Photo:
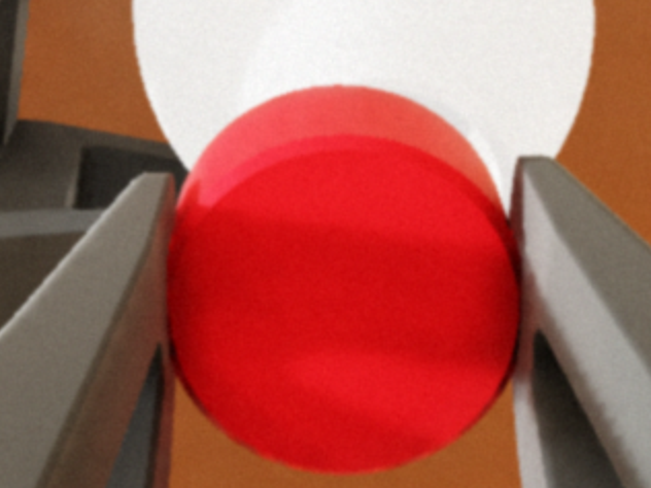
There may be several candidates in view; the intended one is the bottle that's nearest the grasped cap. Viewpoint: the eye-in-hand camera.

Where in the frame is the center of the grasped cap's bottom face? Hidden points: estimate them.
(338, 243)
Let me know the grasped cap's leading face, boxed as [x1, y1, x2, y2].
[172, 83, 505, 394]
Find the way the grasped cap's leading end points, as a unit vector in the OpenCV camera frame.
[0.03, -0.23, 0.97]
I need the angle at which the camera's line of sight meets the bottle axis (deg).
20°
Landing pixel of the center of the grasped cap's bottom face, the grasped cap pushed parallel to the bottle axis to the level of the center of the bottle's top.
(337, 219)
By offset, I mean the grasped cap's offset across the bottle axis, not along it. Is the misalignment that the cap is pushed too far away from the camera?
Yes
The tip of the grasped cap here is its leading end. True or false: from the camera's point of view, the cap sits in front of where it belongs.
False
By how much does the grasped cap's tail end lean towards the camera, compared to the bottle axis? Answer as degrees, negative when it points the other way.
-1
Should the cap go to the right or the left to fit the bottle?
It should go to the right.
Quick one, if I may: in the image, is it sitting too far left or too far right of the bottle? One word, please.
left
